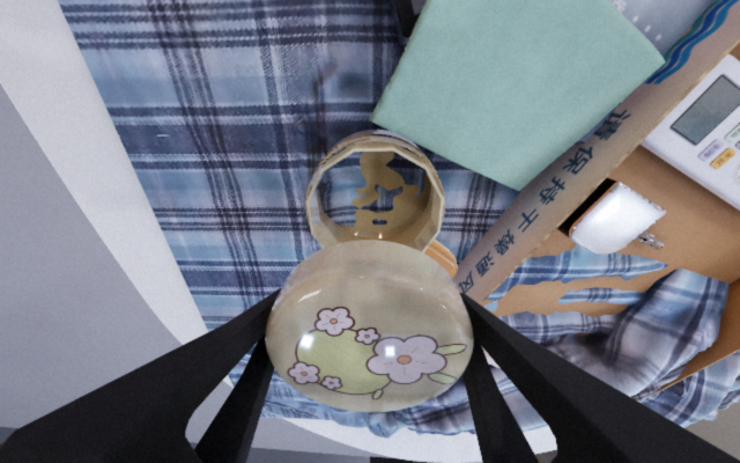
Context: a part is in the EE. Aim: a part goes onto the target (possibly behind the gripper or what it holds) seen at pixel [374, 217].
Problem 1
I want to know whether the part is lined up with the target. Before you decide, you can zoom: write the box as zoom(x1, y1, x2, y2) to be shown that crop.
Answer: zoom(220, 70, 550, 400)
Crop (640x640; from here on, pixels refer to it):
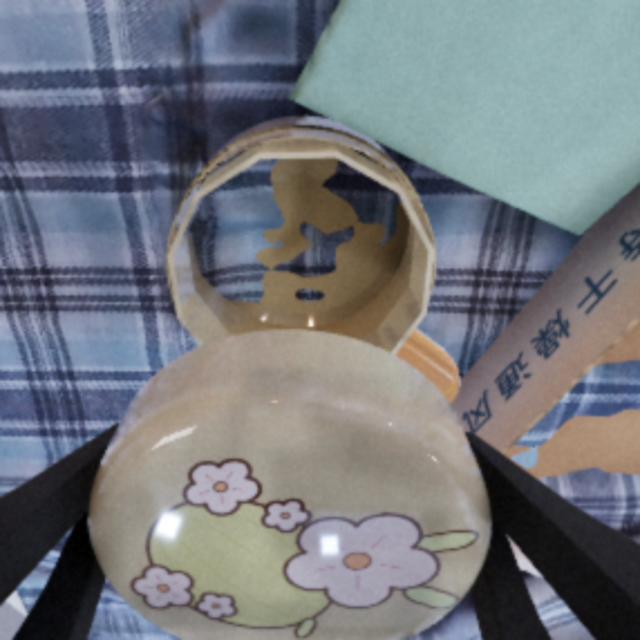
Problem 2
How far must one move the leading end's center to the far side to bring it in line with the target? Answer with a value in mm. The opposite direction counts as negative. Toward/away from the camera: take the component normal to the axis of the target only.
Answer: -27.3
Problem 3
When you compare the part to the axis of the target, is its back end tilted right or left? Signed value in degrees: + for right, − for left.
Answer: 0.0
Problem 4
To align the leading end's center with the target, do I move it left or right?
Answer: right
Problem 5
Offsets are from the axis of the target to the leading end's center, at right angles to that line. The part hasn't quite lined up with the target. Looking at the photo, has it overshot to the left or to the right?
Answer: It has overshot to the left.
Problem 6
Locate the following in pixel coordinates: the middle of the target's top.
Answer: x=300, y=285
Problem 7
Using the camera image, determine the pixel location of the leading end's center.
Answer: x=290, y=480
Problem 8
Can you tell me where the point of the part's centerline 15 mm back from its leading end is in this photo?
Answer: x=288, y=542
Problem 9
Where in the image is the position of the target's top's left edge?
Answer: x=168, y=283
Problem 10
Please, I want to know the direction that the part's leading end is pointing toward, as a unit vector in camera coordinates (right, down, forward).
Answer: [0.02, -0.47, 0.88]
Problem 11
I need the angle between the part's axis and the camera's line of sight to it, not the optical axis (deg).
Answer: 47.1
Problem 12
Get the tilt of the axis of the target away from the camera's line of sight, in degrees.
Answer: 25.6
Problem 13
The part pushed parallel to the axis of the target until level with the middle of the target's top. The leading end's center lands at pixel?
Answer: x=293, y=371
